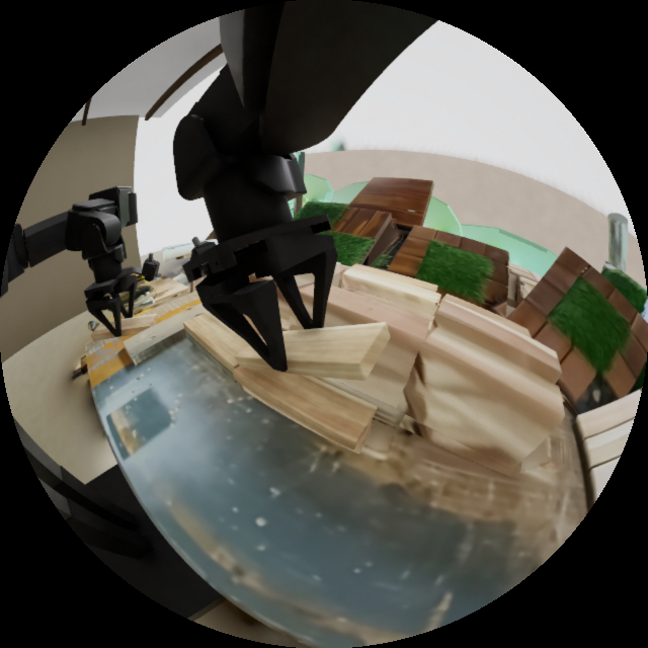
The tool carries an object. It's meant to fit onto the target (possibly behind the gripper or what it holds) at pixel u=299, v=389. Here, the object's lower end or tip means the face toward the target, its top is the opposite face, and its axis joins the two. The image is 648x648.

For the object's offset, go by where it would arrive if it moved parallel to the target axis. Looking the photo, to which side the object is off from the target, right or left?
Right
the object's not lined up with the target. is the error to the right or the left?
to the right
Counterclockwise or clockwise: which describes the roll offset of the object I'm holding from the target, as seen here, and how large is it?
Clockwise, 1.8°.
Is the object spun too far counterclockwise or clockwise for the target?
Clockwise
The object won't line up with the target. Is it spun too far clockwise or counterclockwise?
It's spun 1.8° too far clockwise.
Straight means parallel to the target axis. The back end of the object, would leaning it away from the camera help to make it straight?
No
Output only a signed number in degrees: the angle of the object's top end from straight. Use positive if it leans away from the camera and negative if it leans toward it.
11.0
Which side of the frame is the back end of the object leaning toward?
Left
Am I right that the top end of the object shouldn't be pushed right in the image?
No
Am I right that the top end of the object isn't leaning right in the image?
Yes
